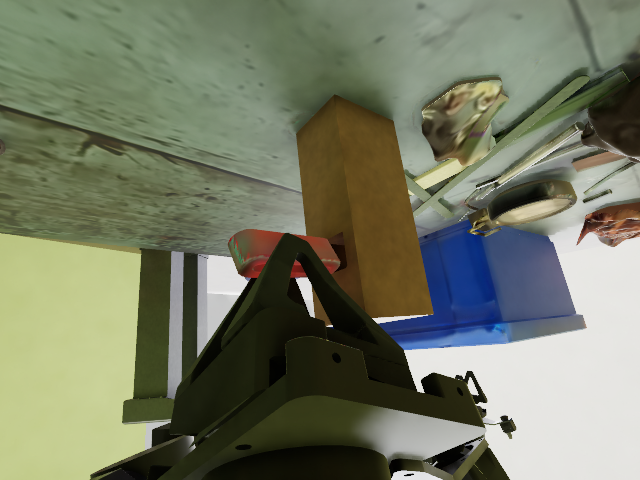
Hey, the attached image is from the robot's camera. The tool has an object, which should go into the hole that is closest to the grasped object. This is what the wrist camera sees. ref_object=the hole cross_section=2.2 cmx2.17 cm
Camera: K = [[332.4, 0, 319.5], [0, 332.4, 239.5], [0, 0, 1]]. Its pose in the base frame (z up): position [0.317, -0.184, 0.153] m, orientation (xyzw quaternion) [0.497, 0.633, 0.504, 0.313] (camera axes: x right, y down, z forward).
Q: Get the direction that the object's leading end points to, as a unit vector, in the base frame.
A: [0.45, 0.89, -0.06]
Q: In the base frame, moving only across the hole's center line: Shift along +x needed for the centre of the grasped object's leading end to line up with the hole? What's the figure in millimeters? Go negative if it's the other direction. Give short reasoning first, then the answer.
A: Move down in the image ≈ -2.8 mm, along [0.30, -0.10, 0.95]
Move farther from the camera ≈ 0.2 mm, along [0.90, -0.29, -0.31]
x: -2.8 × 0.3 + 0.2 × 0.9 = -0.7 mm
So: -0.7
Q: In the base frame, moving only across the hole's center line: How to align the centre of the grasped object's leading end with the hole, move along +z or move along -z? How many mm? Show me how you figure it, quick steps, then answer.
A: Move down in the image ≈ -2.8 mm, along [0.30, -0.10, 0.95]
Move farther from the camera ≈ 0.2 mm, along [0.90, -0.29, -0.31]
z: -2.8 × 0.95 + 0.2 × -0.31 = -2.7 mm
So: 2.7 mm -z
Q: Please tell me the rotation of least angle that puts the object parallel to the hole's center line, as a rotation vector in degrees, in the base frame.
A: [3, -1, 9]
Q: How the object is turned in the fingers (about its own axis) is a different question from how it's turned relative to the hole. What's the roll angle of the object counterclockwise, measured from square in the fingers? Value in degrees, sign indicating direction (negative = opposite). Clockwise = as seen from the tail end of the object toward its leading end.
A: 1
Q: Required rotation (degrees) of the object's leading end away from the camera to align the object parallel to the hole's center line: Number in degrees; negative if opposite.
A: -9
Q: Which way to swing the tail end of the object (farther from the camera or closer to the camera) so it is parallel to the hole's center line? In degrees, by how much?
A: 9° farther
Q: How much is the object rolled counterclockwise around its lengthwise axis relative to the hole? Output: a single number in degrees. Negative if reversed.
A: 24
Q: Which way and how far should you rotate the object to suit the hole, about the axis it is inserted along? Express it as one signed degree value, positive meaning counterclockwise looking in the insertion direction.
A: -24°
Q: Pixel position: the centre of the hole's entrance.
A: [333, 254]
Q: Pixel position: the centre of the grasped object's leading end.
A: [331, 258]
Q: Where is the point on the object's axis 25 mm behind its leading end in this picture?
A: [300, 257]
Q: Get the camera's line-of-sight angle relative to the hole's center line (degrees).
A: 51
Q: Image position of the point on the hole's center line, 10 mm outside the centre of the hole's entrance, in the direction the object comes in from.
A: [320, 253]
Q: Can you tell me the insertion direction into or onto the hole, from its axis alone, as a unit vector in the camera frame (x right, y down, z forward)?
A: [0.80, 0.09, 0.59]
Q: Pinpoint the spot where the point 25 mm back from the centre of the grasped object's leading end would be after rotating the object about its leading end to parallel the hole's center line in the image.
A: [295, 256]
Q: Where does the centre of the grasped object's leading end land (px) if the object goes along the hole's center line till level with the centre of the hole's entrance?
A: [333, 259]
